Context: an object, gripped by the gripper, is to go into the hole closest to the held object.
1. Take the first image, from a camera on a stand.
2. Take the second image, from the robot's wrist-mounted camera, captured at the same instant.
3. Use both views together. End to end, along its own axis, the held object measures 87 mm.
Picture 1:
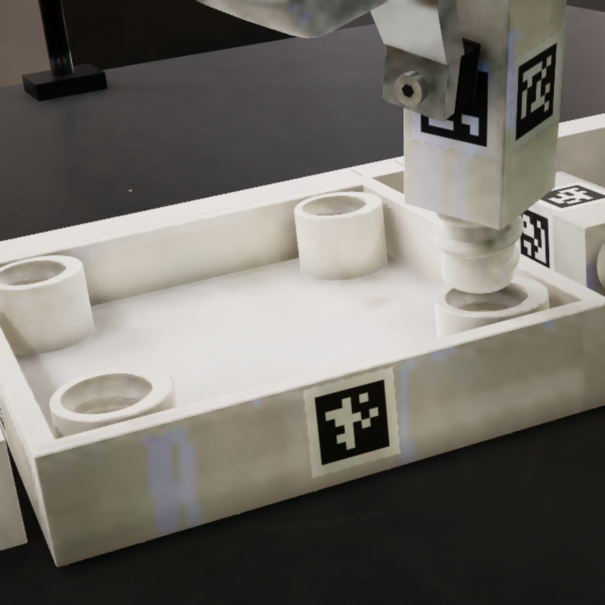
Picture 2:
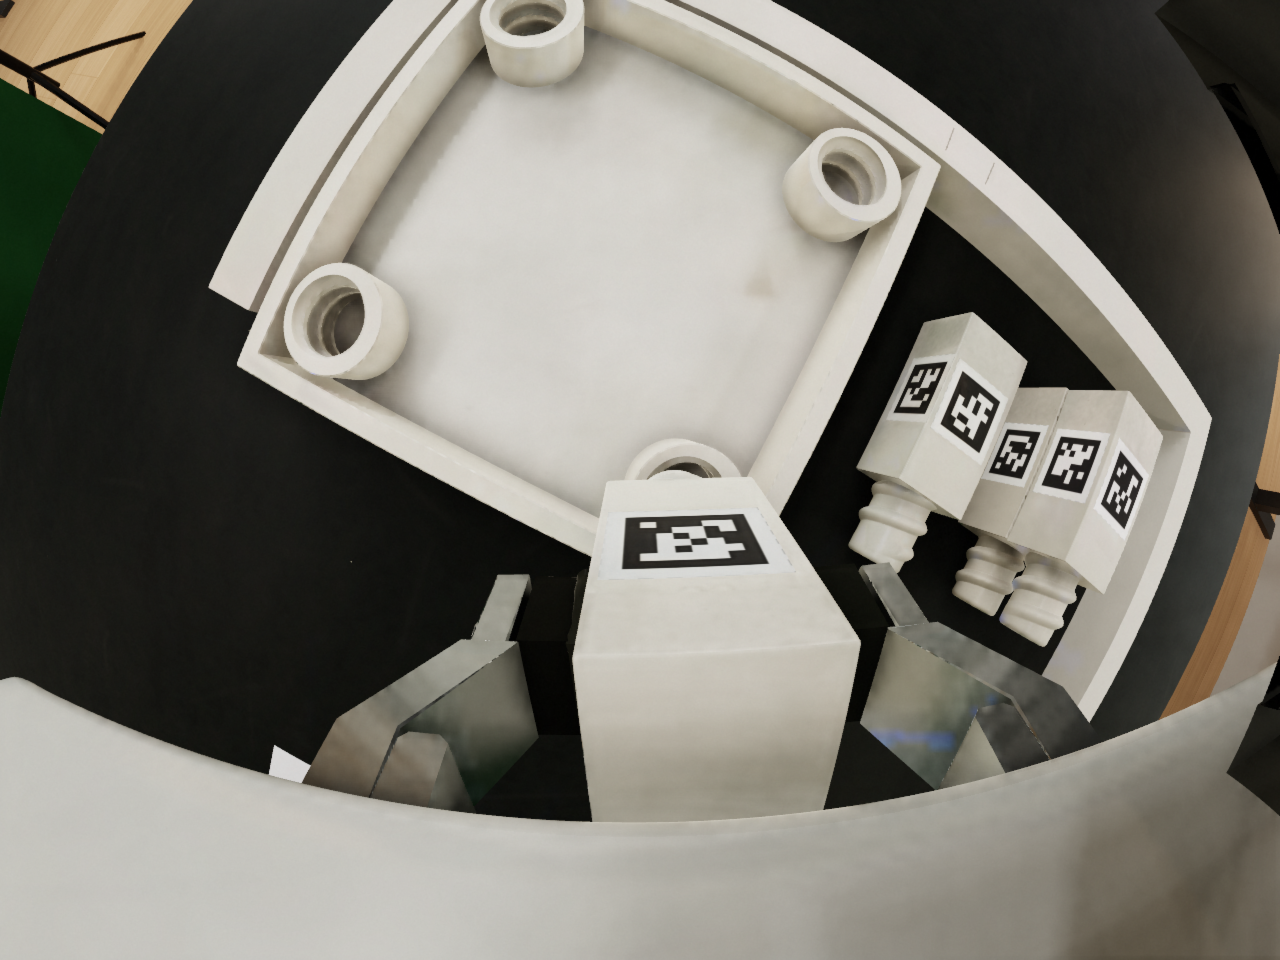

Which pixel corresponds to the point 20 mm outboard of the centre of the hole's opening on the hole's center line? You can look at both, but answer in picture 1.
(482, 229)
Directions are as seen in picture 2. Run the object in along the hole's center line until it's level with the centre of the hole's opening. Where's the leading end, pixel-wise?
(669, 501)
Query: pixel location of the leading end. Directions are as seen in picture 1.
(477, 277)
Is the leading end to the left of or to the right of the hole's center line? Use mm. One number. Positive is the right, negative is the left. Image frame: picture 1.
-2.2
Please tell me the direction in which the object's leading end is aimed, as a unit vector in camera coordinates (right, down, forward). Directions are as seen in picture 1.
[0.05, 0.85, 0.52]
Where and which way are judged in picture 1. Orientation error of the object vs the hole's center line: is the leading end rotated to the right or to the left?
Left
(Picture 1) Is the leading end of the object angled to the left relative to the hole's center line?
Yes
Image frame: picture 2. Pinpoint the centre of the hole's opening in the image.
(685, 500)
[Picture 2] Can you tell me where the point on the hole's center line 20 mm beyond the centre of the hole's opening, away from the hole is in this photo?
(701, 514)
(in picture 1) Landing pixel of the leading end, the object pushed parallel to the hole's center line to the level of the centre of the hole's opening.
(479, 300)
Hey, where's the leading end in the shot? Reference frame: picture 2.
(673, 506)
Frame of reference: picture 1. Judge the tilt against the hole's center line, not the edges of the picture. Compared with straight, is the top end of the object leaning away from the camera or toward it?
Toward
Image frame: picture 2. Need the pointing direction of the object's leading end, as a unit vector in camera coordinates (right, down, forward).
[0.00, -0.28, 0.96]
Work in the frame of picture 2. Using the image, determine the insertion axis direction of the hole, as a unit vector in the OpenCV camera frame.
[-0.10, -0.13, 0.99]
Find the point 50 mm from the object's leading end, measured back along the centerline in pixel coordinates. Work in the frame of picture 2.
(690, 602)
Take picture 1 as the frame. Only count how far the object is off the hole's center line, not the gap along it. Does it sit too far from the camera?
No.
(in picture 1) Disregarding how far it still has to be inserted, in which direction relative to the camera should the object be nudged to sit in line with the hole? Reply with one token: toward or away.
away
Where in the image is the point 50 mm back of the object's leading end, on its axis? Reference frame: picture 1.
(482, 111)
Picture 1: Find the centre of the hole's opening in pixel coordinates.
(486, 295)
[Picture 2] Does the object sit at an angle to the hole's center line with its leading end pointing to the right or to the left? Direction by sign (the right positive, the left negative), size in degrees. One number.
5
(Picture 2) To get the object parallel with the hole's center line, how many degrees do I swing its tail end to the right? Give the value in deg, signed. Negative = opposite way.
5
